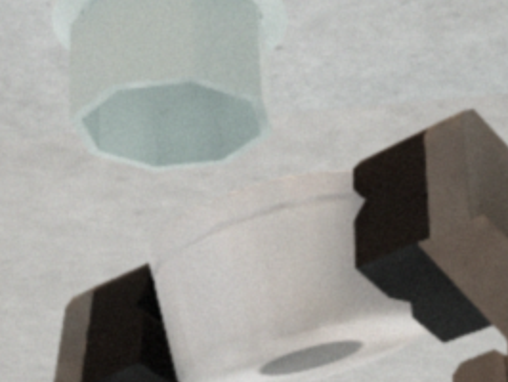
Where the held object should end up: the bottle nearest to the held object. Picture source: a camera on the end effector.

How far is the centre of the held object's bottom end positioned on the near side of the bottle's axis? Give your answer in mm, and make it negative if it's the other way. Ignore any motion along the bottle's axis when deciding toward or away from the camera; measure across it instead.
3.6
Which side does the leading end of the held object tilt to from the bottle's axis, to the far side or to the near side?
Near side
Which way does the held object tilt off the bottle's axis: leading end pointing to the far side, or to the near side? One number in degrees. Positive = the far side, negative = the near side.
-5
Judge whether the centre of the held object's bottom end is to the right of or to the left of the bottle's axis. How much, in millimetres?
12.1 mm right
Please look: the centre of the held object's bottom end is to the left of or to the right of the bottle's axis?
Right
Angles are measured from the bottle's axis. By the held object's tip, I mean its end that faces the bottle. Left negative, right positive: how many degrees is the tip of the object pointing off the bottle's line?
-12°
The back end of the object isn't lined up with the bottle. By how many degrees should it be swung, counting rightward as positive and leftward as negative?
-12°
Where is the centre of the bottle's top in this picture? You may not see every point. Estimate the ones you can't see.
(173, 127)
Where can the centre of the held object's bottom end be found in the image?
(274, 222)
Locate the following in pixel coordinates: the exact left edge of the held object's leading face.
(146, 252)
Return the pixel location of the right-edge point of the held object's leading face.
(398, 193)
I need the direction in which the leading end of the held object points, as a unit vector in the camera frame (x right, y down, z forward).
[-0.26, -0.92, 0.29]
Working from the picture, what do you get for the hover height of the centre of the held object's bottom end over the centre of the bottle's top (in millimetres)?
15.4
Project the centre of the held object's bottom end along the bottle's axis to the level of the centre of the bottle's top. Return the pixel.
(268, 111)
